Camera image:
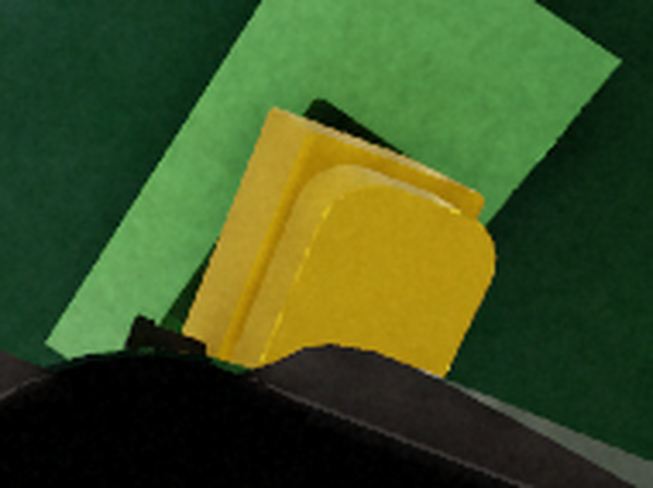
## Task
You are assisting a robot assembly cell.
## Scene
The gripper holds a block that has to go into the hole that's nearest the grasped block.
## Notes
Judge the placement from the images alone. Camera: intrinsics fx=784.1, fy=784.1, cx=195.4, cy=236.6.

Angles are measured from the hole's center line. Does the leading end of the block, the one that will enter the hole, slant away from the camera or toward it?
away
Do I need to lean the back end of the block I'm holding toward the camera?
No.
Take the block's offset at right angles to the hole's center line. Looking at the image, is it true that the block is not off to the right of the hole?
Yes
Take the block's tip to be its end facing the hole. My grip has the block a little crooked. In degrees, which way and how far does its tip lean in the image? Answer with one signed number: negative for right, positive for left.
13°
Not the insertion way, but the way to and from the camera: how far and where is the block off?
1.4 mm too close to the camera
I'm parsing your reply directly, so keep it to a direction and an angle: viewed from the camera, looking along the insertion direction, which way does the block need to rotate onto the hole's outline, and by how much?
clockwise 12°
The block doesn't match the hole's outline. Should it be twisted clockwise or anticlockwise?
clockwise
